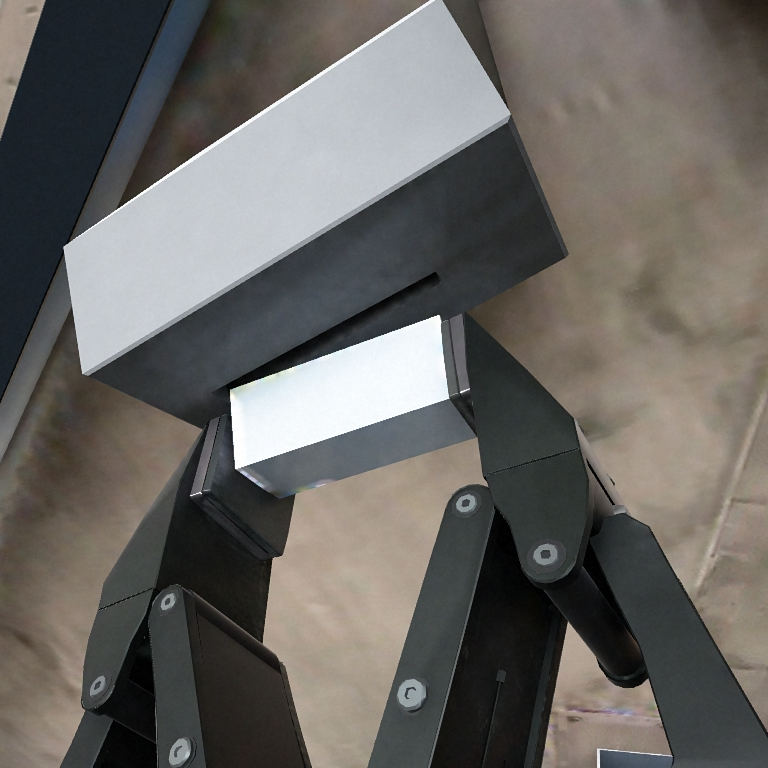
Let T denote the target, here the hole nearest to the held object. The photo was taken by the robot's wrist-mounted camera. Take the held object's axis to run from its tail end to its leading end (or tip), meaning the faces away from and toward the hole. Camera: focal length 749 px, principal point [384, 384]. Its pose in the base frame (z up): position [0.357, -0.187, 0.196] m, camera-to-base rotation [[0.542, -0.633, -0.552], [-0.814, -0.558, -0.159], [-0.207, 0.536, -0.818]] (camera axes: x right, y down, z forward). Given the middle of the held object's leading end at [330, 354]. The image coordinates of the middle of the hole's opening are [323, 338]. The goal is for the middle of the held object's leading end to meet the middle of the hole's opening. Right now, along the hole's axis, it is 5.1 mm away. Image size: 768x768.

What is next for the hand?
Tilt the held object's tail end 11° right and 2° away from the camera, pivoting on its leading end. Then guide it straight in.
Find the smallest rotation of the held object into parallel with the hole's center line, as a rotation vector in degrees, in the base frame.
[9, 4, 5]
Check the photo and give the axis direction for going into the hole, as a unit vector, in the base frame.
[0.09, 0.64, -0.77]
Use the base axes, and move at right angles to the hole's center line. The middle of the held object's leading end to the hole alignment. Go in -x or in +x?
-x
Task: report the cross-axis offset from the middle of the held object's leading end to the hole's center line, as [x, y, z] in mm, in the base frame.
[-1.2, -0.6, -0.7]
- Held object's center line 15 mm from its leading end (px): [336, 420]
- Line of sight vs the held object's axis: 57°
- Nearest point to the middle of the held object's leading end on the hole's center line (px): [330, 358]
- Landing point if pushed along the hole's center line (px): [323, 334]
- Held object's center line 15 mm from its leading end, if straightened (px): [352, 417]
